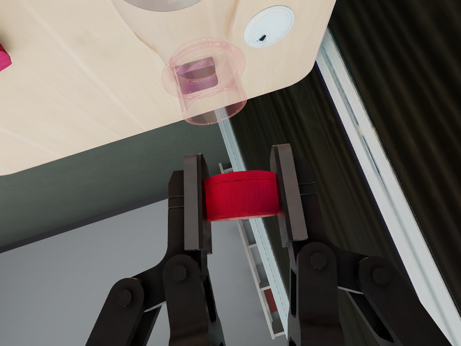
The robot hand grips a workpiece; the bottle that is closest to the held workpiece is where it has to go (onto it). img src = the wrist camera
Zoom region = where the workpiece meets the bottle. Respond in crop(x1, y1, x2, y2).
crop(120, 50, 360, 290)
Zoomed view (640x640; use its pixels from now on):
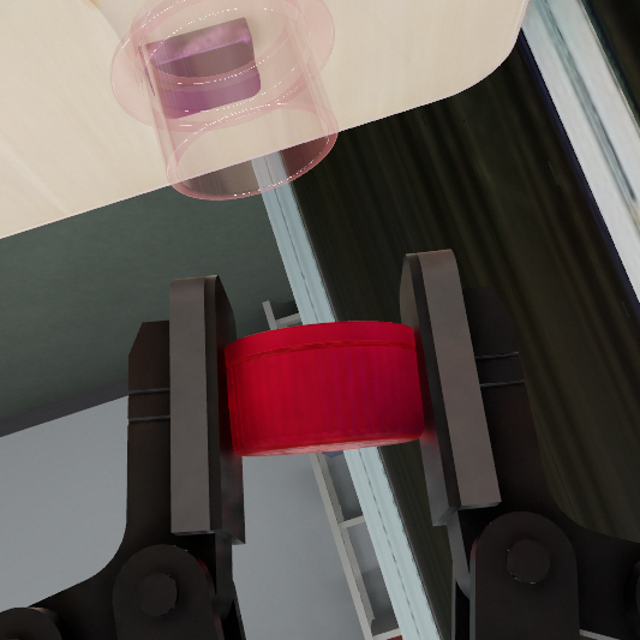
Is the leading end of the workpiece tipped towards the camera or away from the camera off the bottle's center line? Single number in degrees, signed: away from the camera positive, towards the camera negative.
-2.3
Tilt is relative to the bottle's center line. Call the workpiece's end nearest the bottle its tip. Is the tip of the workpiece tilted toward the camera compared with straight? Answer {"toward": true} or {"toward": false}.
{"toward": true}
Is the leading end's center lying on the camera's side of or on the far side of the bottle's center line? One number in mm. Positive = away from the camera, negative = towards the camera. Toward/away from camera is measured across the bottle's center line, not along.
17.7
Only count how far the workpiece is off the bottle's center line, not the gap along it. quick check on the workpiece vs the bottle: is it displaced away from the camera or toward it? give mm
away from the camera, 17.7 mm
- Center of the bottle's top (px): [253, 156]
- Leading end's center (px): [319, 342]
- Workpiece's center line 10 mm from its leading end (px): [325, 406]
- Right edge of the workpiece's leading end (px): [414, 332]
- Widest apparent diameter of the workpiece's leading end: 191 px
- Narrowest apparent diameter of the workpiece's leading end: 35 px
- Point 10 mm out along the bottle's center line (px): [274, 220]
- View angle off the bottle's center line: 62.7 degrees
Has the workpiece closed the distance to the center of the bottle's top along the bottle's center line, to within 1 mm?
No
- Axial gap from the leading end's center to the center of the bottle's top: 24.0 mm
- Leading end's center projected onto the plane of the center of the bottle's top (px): [274, 204]
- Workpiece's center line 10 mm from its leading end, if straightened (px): [339, 403]
